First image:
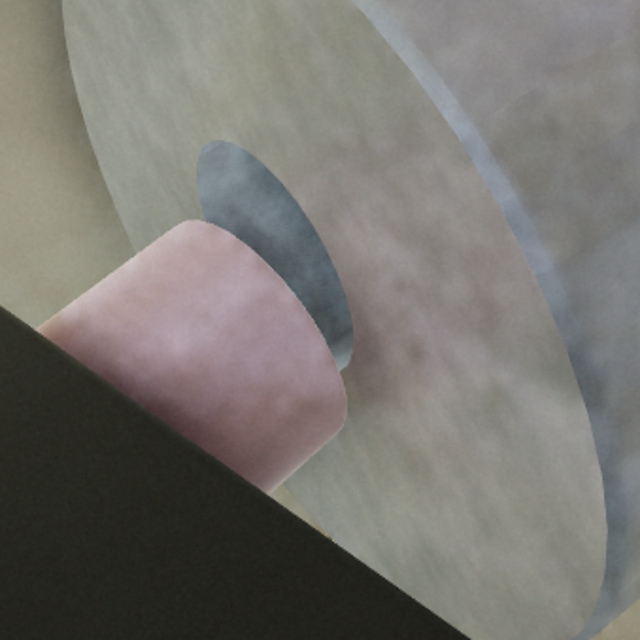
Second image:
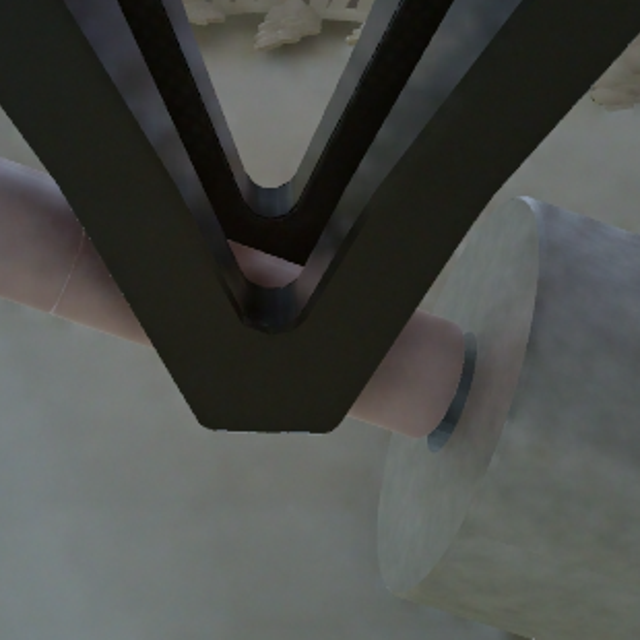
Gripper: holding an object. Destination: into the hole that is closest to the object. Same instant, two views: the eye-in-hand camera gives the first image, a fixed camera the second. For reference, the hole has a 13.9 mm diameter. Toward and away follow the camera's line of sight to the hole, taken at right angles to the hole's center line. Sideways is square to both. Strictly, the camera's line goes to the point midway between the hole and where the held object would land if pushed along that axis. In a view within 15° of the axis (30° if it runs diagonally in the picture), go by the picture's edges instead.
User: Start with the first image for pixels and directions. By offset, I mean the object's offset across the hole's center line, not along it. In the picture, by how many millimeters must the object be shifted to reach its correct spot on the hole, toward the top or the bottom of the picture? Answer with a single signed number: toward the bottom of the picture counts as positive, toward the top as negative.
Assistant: -2.7 mm

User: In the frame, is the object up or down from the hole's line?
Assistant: It's down from the line in the frame.

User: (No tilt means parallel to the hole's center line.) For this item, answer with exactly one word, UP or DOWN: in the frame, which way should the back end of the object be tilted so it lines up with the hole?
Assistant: UP

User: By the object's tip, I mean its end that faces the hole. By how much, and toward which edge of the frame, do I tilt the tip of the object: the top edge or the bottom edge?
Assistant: 7° toward the bottom edge
